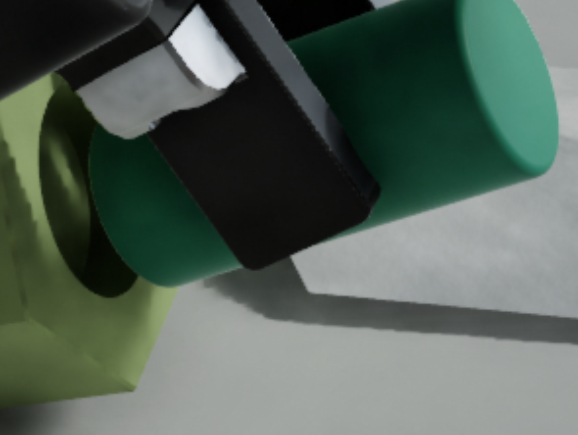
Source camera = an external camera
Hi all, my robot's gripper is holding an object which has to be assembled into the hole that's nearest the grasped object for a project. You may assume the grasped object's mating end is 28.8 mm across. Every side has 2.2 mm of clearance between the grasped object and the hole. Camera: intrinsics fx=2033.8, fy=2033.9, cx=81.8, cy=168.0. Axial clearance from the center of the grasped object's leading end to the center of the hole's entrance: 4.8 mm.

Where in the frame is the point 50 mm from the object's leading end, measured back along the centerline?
(438, 97)
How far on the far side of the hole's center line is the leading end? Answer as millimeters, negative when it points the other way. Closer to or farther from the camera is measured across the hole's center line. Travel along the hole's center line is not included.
5.0
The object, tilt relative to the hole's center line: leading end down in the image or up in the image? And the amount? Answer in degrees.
Down, 7.3°
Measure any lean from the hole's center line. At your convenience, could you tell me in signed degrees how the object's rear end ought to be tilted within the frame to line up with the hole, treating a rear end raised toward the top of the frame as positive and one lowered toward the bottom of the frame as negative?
-7.3°
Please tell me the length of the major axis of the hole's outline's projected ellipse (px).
222 px
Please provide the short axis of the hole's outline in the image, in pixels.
105 px
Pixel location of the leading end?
(142, 197)
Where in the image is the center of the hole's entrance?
(96, 187)
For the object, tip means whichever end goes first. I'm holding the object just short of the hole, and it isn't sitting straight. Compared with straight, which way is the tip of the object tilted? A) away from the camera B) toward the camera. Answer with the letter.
A
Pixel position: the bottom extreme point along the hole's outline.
(116, 297)
